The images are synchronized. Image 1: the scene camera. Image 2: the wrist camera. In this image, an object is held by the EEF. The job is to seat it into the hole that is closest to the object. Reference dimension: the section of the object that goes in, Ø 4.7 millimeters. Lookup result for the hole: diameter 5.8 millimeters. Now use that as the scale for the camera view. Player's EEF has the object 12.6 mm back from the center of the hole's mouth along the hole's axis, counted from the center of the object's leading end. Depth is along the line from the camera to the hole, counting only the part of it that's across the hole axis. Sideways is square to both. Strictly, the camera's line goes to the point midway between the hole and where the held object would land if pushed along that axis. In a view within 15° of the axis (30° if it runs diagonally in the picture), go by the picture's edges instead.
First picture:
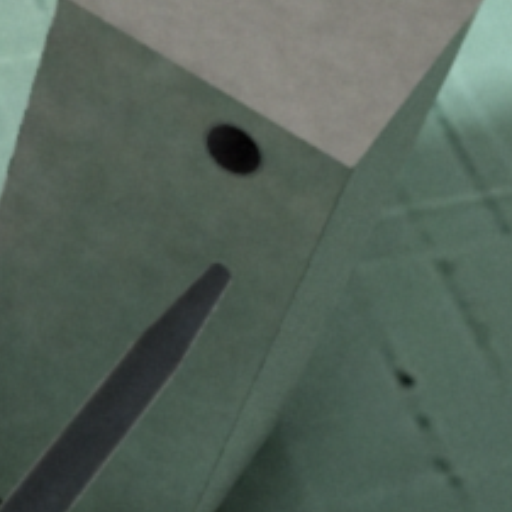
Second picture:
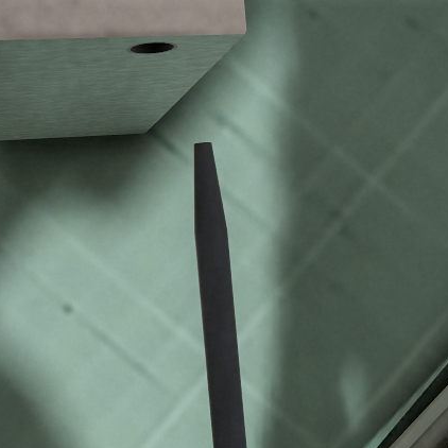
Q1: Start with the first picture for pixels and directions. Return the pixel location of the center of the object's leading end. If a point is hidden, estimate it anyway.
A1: (219, 273)
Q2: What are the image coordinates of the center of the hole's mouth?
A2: (233, 149)
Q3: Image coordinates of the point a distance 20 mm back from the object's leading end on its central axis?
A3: (107, 416)
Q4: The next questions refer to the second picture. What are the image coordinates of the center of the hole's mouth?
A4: (152, 48)
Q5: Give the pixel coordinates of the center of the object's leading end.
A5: (202, 143)
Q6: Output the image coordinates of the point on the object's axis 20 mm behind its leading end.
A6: (215, 288)
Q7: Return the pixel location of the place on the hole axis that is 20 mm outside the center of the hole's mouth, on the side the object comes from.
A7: (166, 199)
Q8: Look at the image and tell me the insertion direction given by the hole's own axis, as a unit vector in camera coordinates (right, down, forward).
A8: [-0.09, -0.99, -0.07]
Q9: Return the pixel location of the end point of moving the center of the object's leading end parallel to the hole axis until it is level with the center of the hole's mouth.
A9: (194, 50)
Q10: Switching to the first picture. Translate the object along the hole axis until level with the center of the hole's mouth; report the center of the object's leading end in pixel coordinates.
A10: (282, 195)
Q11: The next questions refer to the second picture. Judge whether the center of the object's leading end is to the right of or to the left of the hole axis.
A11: right
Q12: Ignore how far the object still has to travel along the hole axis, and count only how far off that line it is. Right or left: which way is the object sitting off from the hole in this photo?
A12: right
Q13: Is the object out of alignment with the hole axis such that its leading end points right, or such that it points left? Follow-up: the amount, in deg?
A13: 0°
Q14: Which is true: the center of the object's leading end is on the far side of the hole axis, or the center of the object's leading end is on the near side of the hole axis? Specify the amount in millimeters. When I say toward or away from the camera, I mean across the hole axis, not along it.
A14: 3.3 mm to the far side
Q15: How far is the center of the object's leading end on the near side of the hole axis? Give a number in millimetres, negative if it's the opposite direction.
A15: -3.3
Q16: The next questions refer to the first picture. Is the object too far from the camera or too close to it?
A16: Too far from the camera, by 0.7 mm.
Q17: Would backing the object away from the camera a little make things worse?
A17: Yes
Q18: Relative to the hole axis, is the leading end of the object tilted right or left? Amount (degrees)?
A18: 0°
